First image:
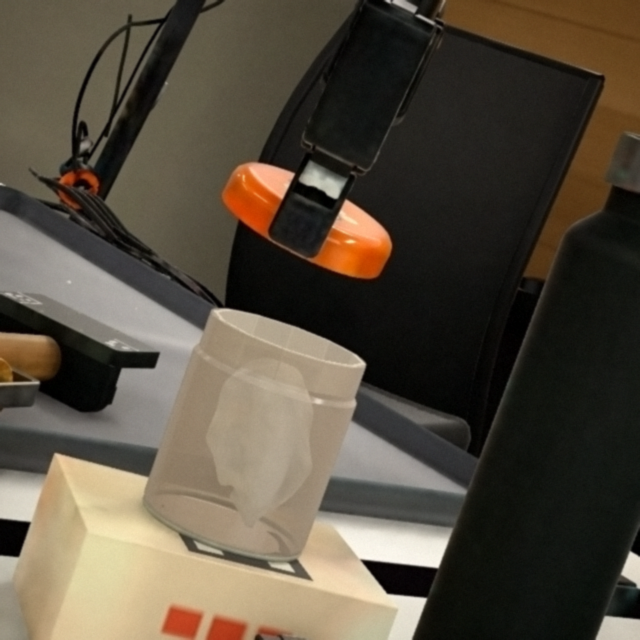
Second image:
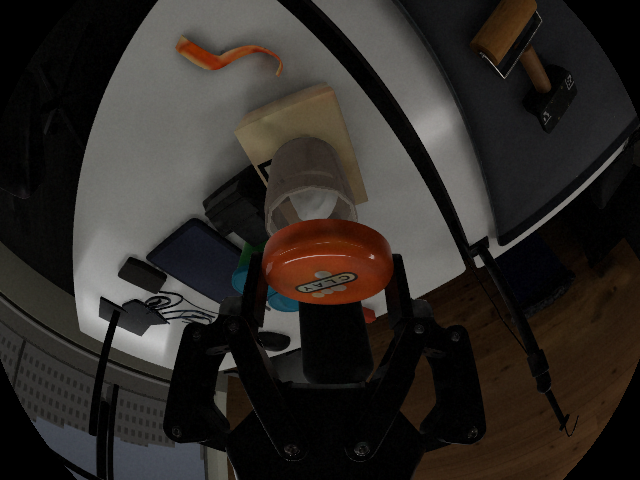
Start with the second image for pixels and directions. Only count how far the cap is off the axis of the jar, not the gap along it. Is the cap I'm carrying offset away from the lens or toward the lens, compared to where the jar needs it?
It's offset toward the lens.
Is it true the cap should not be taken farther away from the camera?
No
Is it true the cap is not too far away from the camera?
Yes
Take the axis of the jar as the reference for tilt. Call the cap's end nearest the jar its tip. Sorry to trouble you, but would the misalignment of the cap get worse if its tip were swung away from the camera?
No
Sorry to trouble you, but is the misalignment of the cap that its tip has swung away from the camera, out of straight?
No
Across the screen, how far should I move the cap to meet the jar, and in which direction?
6.9 mm to the left
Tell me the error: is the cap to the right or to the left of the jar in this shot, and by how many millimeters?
To the right, 6.9 millimeters
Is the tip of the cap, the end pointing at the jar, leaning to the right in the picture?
Yes
